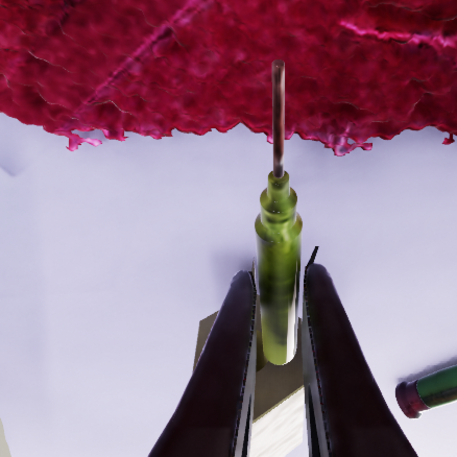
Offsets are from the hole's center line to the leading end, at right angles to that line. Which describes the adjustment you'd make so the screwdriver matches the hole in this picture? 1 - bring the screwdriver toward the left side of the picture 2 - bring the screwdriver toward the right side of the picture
1

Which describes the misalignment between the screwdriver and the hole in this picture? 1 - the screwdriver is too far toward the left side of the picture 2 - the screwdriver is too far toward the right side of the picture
2

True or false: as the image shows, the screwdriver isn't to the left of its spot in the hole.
True

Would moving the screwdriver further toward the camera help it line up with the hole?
No

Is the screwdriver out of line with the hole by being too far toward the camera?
Yes
